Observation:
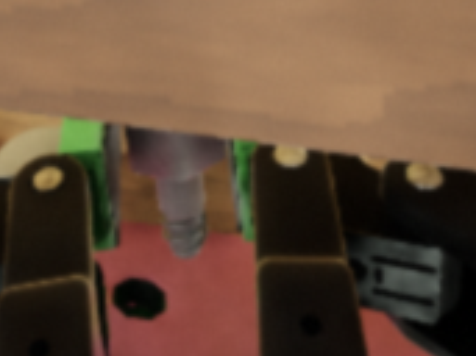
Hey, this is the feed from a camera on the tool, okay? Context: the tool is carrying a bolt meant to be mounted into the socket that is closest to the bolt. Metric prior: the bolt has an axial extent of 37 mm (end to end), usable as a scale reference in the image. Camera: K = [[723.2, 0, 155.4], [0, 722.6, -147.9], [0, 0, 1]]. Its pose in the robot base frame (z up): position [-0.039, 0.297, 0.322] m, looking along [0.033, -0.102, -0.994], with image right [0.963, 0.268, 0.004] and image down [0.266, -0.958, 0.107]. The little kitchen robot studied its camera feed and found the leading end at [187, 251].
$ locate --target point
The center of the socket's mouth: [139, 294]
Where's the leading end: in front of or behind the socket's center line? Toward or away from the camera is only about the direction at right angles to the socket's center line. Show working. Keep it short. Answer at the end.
Leading end at [187, 251], socket at [139, 294]
Gap along the axis ≈ 9.0 mm
Pushed straight in, it lands at [181, 288]
Its miss has a component of 14.5 px away from the viewer
Scale that way ≈ 3.42 px/mm
Offset = 14.5 / 3.42 = 4.2 mm
Answer: Behind

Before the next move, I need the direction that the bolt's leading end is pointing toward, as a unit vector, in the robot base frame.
[0.37, -0.93, -0.05]

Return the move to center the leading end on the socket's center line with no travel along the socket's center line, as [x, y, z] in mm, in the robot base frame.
[-8.9, -1.3, 3.2]

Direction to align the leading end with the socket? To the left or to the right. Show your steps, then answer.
Leading end at [187, 251], socket at [139, 294]
Gap along the axis ≈ 9.0 mm
Pushed straight in, it lands at [181, 288]
Its miss has a component of 40.2 px to the right
Scale that way ≈ 4.73 px/mm
Offset = 40.2 / 4.73 = 8.5 mm
Answer: Left

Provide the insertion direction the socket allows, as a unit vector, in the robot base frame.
[0.13, -0.99, -0.03]

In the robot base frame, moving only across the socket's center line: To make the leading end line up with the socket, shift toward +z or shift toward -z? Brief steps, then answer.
Move to the right ≈ -8.5 mm, along [0.98, 0.13, 0.12]
Move away from the viewer ≈ -4.2 mm, along [0.11, 0.05, -0.99]
z: -8.5 × 0.12 + -4.2 × -0.99 = 3.1 mm
Answer: +z

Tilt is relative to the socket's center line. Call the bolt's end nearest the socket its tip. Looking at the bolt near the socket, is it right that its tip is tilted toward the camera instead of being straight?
No

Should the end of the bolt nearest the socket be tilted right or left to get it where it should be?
left

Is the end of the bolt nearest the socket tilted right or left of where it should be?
right

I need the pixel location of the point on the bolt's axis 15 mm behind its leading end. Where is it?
[180, 187]

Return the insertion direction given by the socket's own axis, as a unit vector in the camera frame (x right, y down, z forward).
[-0.14, 0.98, 0.14]

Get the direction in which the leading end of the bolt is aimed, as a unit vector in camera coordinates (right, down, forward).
[0.11, 0.98, 0.16]
